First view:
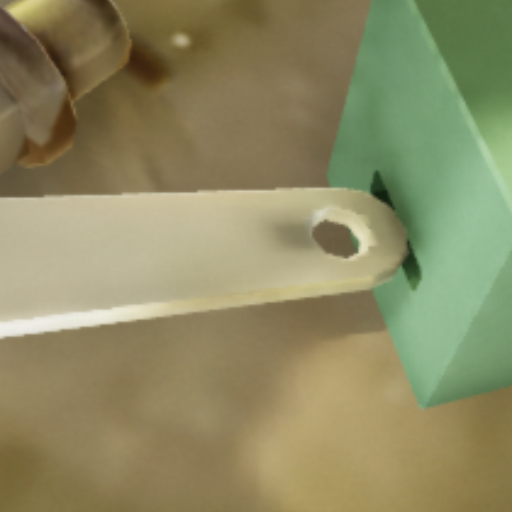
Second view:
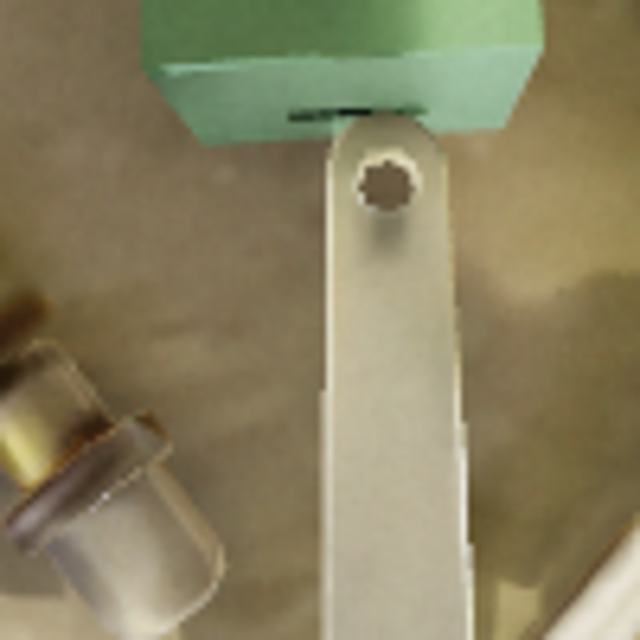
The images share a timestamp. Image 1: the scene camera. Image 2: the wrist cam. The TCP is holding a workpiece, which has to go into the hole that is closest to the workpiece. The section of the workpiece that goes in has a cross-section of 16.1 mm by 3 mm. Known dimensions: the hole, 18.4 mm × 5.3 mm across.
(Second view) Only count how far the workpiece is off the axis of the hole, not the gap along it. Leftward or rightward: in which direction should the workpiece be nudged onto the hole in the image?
Leftward
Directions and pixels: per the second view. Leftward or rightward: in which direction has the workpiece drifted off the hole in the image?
Rightward
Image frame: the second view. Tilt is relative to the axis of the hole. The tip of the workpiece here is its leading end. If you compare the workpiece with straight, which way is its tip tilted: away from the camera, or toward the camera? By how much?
Away from the camera, 8.1 degrees
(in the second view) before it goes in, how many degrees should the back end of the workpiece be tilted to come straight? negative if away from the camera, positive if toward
-8.1°
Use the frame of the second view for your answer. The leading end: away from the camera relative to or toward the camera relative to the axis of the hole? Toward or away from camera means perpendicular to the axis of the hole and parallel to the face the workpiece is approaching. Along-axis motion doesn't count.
Toward
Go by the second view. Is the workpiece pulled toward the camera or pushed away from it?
pulled
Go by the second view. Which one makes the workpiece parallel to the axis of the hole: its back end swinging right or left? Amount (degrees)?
1.5° right
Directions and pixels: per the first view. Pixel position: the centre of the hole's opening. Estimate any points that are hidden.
(394, 229)
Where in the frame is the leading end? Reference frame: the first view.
(403, 233)
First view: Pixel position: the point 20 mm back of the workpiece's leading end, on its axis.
(263, 244)
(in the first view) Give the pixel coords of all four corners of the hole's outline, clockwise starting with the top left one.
(376, 166), (422, 273), (413, 294), (369, 189)
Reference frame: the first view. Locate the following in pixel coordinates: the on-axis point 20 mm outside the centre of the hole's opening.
(257, 255)
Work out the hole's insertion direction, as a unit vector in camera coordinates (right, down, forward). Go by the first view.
[0.93, -0.19, 0.33]
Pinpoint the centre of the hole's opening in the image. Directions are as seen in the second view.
(357, 112)
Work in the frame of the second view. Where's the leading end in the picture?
(384, 112)
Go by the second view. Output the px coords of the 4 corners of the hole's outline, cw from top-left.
(285, 113), (428, 105), (427, 113), (288, 121)
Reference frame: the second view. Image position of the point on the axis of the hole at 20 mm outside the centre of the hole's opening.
(365, 261)
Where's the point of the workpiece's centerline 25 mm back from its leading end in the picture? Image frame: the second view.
(390, 302)
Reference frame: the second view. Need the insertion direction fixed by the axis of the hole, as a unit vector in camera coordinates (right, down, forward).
[-0.05, -0.98, -0.19]
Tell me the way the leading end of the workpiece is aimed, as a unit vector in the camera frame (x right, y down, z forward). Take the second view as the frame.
[-0.02, -1.00, -0.05]
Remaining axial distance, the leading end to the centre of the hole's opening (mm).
1.1 mm
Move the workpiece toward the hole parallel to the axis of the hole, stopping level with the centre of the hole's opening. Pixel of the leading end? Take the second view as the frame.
(384, 104)
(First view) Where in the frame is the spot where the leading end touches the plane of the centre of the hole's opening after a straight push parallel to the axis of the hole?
(410, 232)
